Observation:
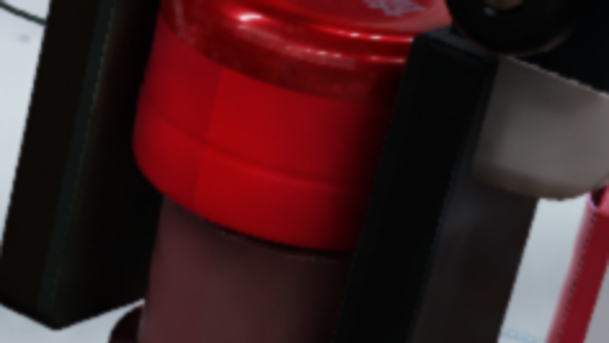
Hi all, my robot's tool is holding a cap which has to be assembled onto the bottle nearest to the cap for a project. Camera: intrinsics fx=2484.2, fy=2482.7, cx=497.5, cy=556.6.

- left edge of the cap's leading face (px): (132, 142)
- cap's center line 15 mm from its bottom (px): (321, 21)
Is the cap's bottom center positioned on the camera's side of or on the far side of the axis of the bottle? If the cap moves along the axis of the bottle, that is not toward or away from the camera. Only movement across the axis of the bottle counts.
camera's side
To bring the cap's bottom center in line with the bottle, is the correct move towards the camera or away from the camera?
away
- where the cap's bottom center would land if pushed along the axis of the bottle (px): (282, 201)
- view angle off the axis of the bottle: 66 degrees
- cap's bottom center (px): (287, 178)
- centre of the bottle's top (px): (297, 199)
